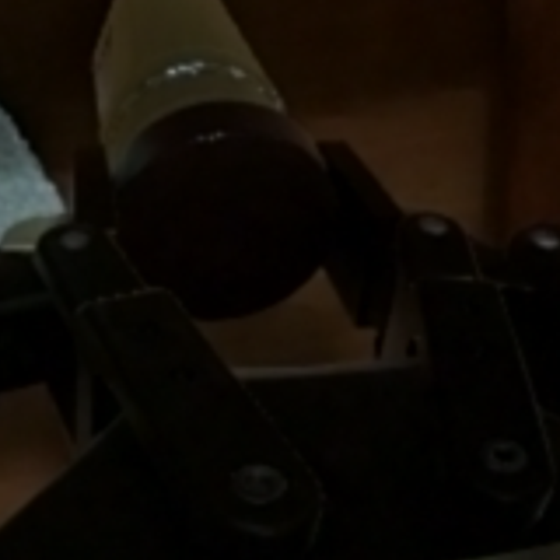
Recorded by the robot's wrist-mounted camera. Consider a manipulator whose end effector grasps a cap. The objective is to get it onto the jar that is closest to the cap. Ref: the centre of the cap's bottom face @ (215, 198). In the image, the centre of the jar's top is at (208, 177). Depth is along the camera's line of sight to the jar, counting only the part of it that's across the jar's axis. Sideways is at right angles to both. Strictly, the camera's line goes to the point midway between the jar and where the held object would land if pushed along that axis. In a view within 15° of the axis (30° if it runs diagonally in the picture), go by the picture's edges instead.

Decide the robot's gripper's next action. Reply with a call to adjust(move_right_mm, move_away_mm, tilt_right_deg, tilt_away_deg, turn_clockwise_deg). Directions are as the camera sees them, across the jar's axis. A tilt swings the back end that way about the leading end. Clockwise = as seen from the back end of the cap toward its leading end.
adjust(0.0, 0.8, 2, -3, 0)
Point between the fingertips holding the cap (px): (209, 183)
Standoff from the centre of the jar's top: 0.009 m
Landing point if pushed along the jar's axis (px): (207, 174)
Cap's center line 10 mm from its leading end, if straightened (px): (225, 226)
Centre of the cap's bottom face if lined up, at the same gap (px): (216, 201)
